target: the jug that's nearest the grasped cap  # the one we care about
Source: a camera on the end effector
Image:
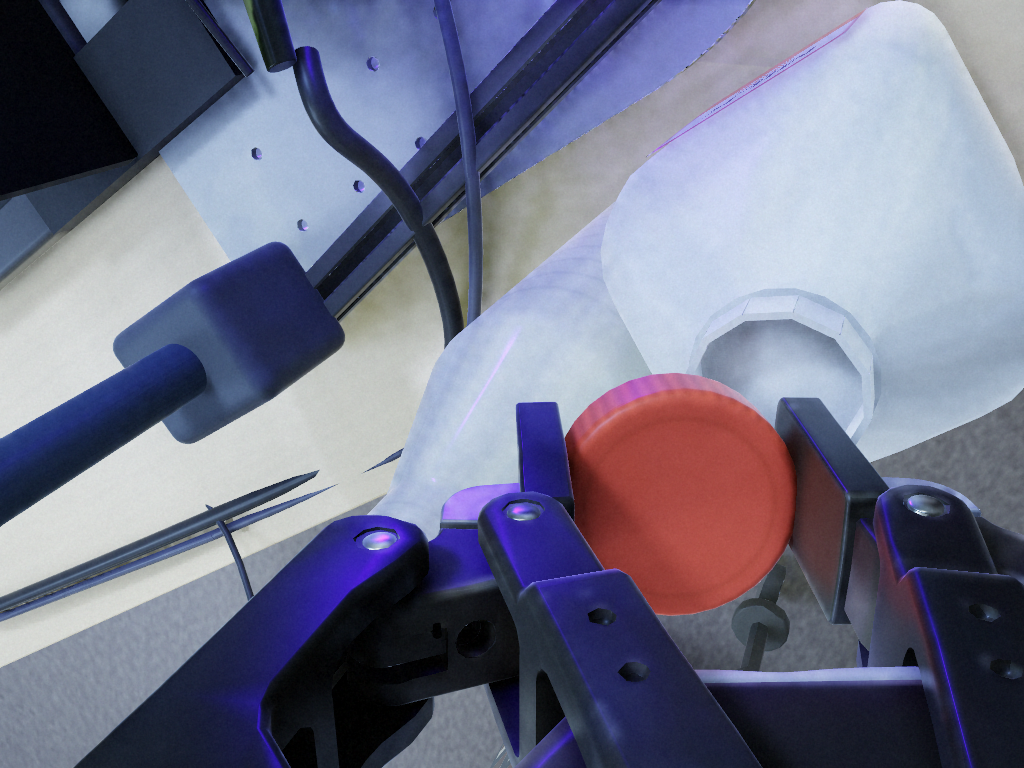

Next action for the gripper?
Tilt the grasped cap's rear end 18.7 degrees to the left and 15.4 degrees further from the camera, pivoting on its leading end. Shift the grasped cap 12.2 mm to the right and 12.2 mm nearer to the camera. Then guide it straight on.
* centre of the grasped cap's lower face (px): (665, 480)
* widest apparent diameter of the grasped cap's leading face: 229 px
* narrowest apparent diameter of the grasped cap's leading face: 210 px
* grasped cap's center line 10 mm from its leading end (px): (675, 502)
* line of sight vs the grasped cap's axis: 23.5 degrees
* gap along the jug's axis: 21.4 mm
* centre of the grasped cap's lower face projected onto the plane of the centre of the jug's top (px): (691, 426)
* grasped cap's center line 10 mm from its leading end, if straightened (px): (652, 509)
